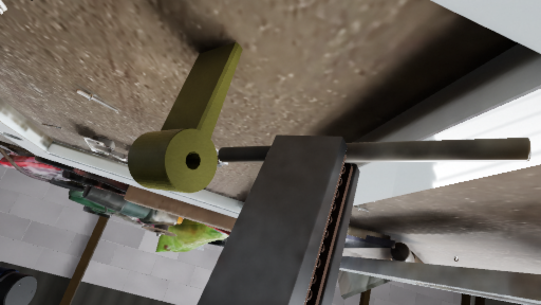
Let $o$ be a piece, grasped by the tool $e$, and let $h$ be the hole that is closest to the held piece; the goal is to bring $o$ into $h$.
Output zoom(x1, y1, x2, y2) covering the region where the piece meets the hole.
zoom(130, 90, 270, 230)
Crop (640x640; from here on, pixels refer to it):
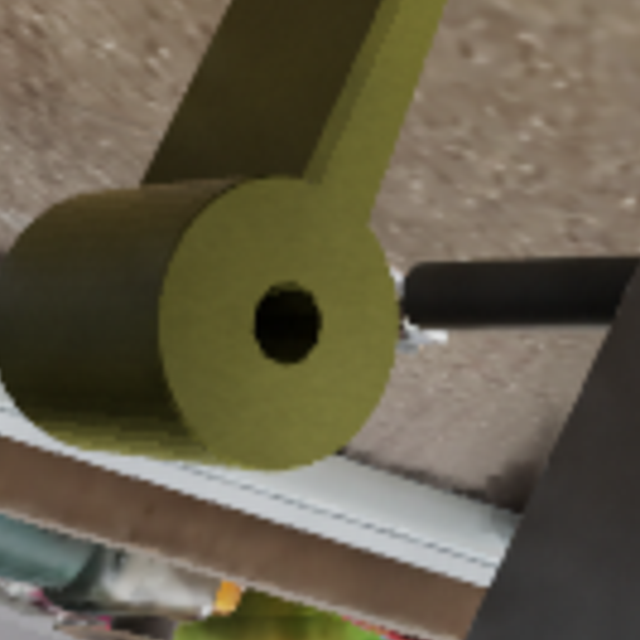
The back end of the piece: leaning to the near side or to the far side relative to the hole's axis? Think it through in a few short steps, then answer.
If it were straight, the piece would be seen about 42° from end-on
It's seen about 50° from end-on
Its back end leans 50 - 42 = 8° to the far side, so its leading end points to the near side
Answer: Far side
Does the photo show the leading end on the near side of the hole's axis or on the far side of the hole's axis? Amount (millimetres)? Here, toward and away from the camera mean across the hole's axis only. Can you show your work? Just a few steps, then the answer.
Leading end at x=420, y=296, hole at x=288, y=323
Gap along the axis ≈ 14.1 mm
Pushed straight in, it lands at x=312, y=296
Its miss has a component of 23.7 px to the far side
Scale that way ≈ 9.31 px/mm
Offset = 23.7 / 9.31 = 2.5 mm
Answer: 2.5 mm to the far side
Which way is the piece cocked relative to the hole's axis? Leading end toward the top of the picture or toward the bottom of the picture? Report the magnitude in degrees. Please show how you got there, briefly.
Leading end at x=420, y=296
10 mm back along its center line: x=519, y=294
If it were straight, that would be at x=508, y=295
The difference has a component of 1.4 px toward the top of the picture
At about 12.91 px/mm, that's 1.4 / 12.91 = 0.1 mm
Its back end leans asin(0.1 / 10) = 1° that way, so its leading end points toward the bottom of the picture
Answer: 1° down
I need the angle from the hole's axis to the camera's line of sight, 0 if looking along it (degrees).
37
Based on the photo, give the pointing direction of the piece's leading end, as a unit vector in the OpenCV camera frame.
[-0.85, 0.02, 0.52]
